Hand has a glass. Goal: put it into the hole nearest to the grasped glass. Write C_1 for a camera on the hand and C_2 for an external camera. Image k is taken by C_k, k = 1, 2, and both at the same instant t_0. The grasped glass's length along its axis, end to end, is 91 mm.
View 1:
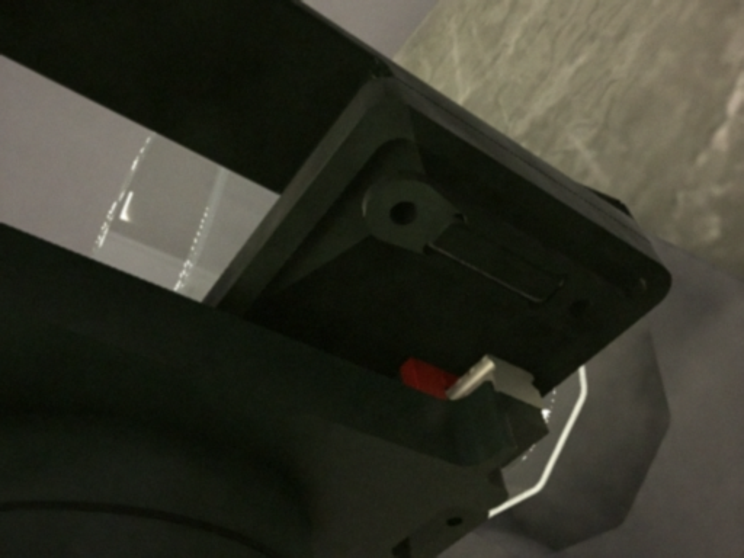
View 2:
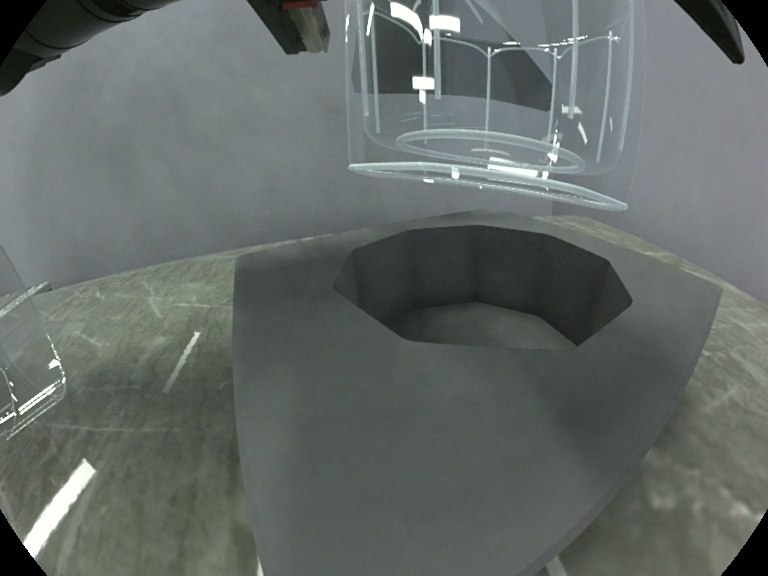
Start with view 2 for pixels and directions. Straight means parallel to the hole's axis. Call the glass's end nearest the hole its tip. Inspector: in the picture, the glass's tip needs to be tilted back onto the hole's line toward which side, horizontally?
Right
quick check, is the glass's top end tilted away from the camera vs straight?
yes
